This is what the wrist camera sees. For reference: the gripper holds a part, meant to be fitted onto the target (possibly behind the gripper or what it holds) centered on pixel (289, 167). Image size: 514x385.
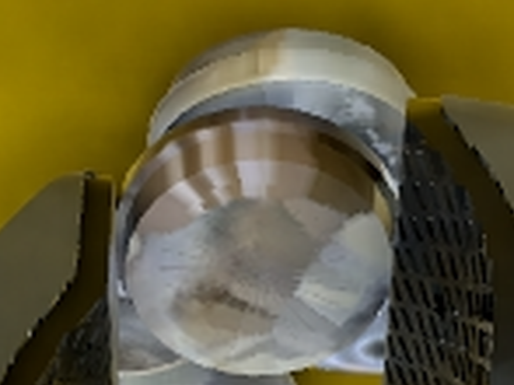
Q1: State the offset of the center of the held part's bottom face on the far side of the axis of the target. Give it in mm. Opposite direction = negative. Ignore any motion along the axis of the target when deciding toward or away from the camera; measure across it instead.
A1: 2.9
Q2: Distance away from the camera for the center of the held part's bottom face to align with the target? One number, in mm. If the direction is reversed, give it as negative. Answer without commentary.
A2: -2.9
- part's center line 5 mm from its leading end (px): [258, 260]
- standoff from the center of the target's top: 4.1 mm
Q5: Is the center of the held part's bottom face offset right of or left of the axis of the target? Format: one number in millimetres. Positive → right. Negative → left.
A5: -3.0
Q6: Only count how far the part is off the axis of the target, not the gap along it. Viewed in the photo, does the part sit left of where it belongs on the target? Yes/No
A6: Yes
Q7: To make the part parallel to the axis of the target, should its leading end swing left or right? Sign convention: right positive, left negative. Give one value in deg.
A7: 1
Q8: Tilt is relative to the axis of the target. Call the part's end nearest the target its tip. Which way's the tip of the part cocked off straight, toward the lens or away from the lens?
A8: Away
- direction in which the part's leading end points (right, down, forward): [-0.01, -0.41, 0.91]
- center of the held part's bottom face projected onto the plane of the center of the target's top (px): [256, 187]
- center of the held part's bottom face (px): [257, 224]
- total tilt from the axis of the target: 19 degrees
